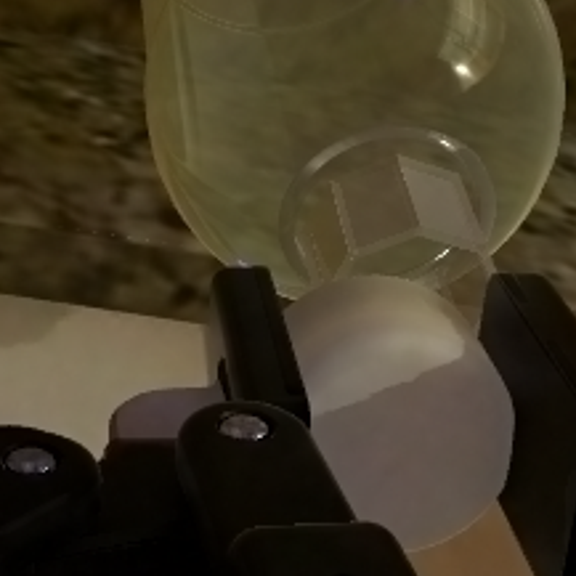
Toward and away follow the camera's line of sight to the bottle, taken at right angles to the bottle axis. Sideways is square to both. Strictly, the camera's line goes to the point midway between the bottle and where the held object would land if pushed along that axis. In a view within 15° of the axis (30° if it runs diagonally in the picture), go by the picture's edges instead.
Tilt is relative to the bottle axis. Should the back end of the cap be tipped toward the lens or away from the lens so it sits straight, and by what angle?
Away from the lens, 18°

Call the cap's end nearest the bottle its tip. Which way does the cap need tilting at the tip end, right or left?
Right

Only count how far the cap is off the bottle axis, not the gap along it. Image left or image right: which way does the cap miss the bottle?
Image left

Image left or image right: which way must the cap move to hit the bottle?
Image right

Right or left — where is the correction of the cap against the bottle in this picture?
Right

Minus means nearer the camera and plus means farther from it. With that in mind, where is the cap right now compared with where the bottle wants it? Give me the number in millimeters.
+4.0 mm
